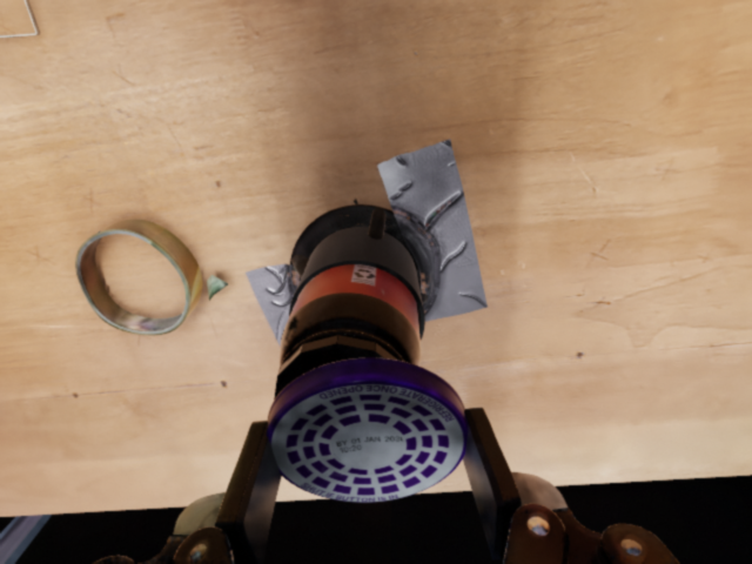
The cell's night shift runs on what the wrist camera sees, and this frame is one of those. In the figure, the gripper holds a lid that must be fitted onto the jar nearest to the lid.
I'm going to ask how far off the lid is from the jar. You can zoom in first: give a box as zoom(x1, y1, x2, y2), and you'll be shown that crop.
zoom(180, 180, 530, 530)
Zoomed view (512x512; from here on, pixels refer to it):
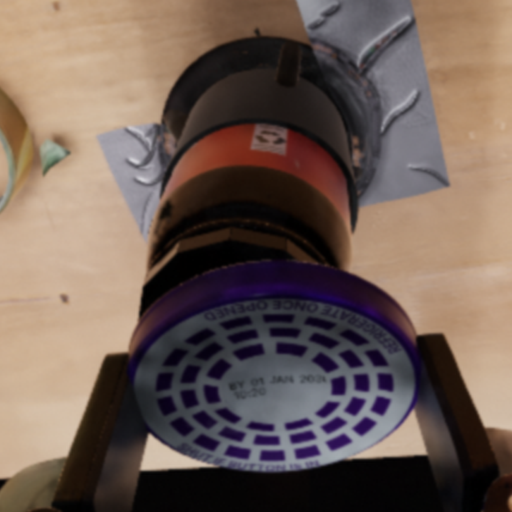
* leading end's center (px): (274, 363)
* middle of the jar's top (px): (238, 326)
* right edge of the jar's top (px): (340, 337)
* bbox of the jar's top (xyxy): [137, 240, 341, 401]
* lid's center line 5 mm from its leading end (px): (275, 382)
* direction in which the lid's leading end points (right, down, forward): [-0.03, -0.56, 0.83]
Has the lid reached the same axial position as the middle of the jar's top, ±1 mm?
no
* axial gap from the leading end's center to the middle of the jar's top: 31 mm
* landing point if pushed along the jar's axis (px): (280, 280)
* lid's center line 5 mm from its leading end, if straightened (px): (273, 379)
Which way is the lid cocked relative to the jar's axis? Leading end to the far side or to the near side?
near side
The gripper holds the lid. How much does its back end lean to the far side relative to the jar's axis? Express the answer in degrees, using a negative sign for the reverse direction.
8
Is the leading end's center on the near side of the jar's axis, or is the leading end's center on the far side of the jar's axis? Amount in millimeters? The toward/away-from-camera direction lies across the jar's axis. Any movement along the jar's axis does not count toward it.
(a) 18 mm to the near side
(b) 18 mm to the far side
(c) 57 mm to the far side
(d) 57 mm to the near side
a
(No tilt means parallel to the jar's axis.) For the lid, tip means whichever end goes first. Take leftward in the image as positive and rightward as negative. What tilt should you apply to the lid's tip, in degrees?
-5°
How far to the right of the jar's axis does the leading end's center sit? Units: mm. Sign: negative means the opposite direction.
10
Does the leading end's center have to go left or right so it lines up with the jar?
left
